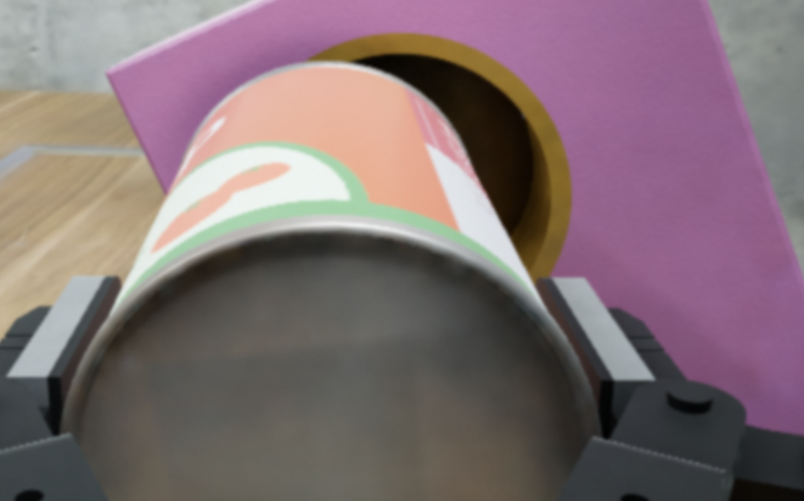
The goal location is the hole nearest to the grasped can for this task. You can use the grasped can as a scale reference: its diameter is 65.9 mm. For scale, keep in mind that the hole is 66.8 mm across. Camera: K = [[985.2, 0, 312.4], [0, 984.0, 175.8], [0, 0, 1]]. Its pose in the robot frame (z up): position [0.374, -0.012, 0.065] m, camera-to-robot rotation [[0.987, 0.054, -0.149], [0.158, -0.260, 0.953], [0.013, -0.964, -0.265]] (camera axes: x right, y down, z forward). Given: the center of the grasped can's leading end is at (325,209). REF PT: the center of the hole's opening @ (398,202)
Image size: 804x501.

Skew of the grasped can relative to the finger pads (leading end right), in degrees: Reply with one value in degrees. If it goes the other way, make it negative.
0

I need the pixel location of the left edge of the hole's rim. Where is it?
(250,187)

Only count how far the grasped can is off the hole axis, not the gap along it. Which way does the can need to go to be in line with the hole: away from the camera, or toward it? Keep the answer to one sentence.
It needs to go toward the camera.

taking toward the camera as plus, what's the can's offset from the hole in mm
-1.7 mm

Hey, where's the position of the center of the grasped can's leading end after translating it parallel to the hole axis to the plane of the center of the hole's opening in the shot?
(327,202)

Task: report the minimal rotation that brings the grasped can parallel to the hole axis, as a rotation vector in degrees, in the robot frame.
[-2, 0, -4]

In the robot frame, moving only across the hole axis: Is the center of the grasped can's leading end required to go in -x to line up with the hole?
no

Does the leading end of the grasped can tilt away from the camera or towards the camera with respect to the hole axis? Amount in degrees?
towards, 1°

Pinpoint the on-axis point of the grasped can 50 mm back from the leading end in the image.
(327,304)

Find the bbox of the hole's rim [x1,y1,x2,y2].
[250, 54, 550, 340]

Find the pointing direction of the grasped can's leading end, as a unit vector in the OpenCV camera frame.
[0.01, -0.29, 0.96]

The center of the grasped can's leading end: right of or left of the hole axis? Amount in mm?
left, 15.9 mm

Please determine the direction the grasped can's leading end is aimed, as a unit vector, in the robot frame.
[-0.15, 0.99, 0.03]

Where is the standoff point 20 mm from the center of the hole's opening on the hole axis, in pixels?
(399,231)

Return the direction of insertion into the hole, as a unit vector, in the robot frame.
[-0.08, 1.00, 0.00]

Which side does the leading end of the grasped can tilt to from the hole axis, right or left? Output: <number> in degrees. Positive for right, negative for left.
-4

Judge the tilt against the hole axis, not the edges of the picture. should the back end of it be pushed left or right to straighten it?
left
